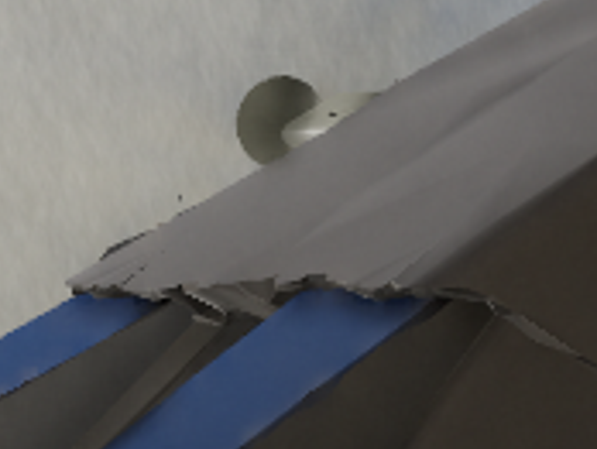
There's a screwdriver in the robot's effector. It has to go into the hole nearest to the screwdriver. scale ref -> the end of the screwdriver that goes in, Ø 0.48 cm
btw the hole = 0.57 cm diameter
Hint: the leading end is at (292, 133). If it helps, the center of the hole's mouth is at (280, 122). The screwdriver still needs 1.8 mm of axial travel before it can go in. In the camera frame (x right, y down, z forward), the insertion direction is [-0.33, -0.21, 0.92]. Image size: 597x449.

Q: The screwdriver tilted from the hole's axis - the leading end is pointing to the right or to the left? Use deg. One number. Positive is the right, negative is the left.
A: -3
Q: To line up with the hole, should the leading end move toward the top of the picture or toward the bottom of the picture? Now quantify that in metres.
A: up, 0.0004 m
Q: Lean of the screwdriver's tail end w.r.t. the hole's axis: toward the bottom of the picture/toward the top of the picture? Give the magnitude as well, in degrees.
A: up, 11 degrees
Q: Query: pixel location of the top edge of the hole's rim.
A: (280, 75)
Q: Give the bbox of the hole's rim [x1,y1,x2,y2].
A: [235, 75, 324, 168]
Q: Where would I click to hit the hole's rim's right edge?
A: (325, 118)
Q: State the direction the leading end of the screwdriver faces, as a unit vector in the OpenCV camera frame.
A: [-0.37, -0.01, 0.93]
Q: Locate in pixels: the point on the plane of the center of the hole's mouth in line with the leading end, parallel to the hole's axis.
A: (283, 127)
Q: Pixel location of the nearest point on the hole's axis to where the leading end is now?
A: (290, 128)
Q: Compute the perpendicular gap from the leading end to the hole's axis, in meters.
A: 0.0004 m
